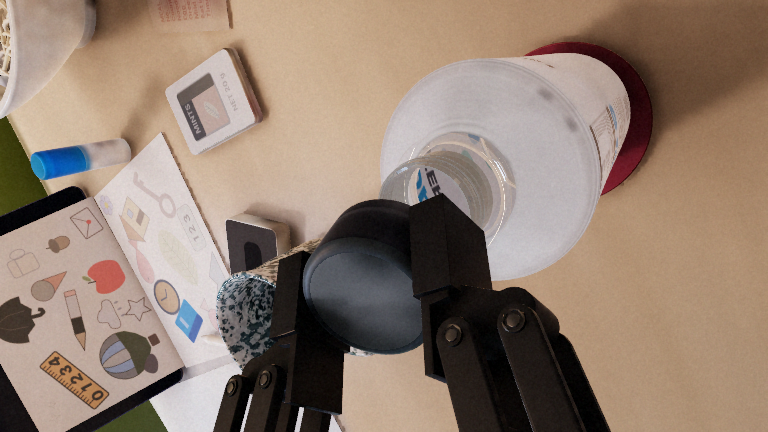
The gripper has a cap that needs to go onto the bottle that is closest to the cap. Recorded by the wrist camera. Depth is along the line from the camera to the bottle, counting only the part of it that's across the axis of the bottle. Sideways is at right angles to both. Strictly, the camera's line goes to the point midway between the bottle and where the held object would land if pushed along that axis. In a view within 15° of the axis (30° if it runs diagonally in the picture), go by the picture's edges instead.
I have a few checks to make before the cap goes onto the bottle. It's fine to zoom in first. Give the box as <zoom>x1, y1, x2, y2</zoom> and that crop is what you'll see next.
<zoom>290, 140, 530, 380</zoom>
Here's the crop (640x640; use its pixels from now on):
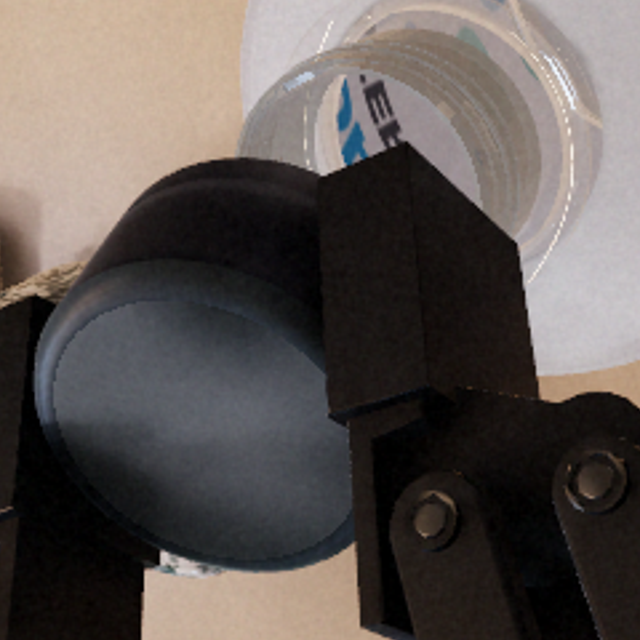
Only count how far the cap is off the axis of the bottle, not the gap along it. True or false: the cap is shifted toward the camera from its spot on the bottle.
False
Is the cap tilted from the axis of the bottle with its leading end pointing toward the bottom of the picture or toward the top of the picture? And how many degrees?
up, 15°
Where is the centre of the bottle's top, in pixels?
[353, 198]
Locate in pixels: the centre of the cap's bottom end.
[270, 309]
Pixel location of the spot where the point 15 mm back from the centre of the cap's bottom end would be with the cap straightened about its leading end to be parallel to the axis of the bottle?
[180, 378]
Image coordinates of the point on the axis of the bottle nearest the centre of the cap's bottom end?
[328, 215]
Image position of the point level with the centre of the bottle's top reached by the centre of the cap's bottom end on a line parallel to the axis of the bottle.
[296, 289]
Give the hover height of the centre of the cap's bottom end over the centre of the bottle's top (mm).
5.1 mm
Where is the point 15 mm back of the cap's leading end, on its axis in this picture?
[214, 415]
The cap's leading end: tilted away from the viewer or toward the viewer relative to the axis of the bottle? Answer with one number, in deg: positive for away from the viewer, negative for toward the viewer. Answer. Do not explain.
0
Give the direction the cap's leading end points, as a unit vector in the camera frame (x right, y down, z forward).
[0.30, -0.49, 0.82]
